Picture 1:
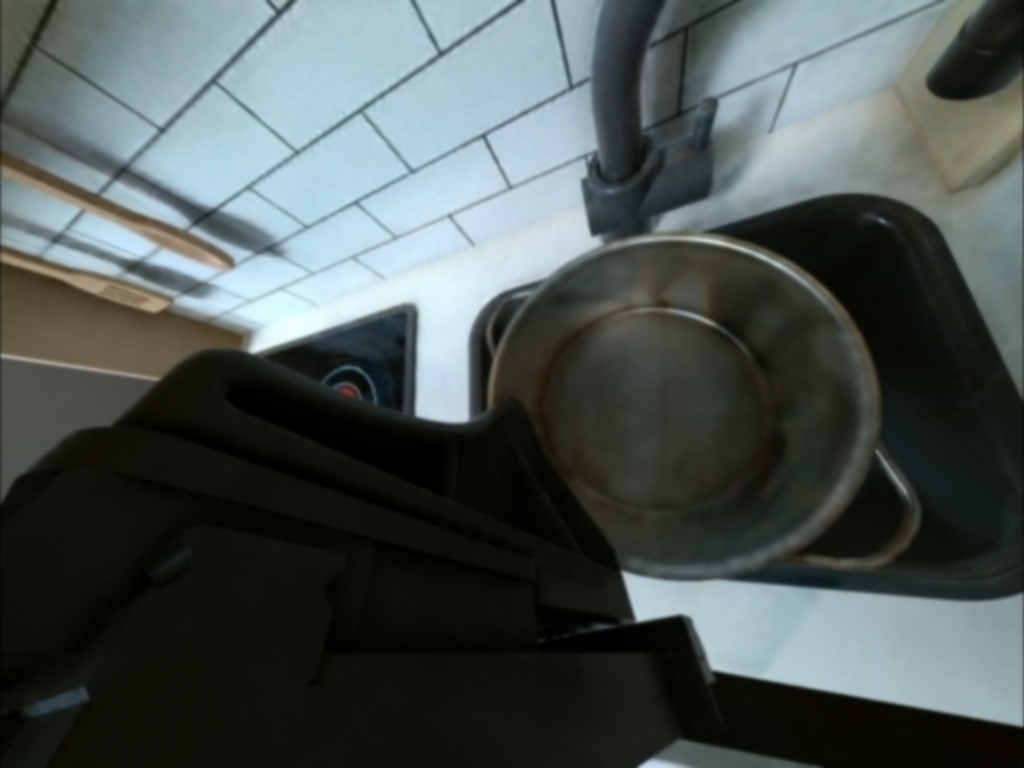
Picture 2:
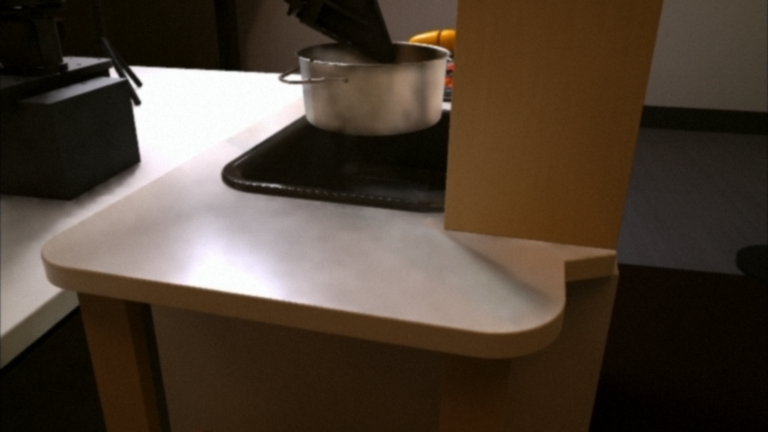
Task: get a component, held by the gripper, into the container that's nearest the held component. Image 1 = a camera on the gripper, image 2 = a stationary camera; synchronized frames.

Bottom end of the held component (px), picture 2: (373, 118)
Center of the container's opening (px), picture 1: (658, 391)
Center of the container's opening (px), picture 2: (381, 140)
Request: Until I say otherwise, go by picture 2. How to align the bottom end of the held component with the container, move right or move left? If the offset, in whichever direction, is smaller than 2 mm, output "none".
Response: Right
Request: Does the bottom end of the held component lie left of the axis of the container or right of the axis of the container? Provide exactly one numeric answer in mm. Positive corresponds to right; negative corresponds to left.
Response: -6.4
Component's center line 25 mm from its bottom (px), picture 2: (373, 87)
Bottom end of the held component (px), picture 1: (641, 406)
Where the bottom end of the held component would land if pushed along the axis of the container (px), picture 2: (373, 136)
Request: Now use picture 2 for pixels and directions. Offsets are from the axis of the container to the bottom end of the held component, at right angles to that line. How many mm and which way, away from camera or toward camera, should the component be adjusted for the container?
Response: 11.6 mm toward the camera.
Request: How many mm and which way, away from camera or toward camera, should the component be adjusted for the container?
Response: 11.6 mm toward the camera.
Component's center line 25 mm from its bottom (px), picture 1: (639, 399)
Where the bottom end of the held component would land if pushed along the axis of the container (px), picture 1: (642, 410)
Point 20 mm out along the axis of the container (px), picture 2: (381, 115)
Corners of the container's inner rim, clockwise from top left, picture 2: (218, 176), (332, 102), (496, 114), (463, 203)
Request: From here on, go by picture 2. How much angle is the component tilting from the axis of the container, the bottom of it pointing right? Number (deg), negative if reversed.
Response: 1
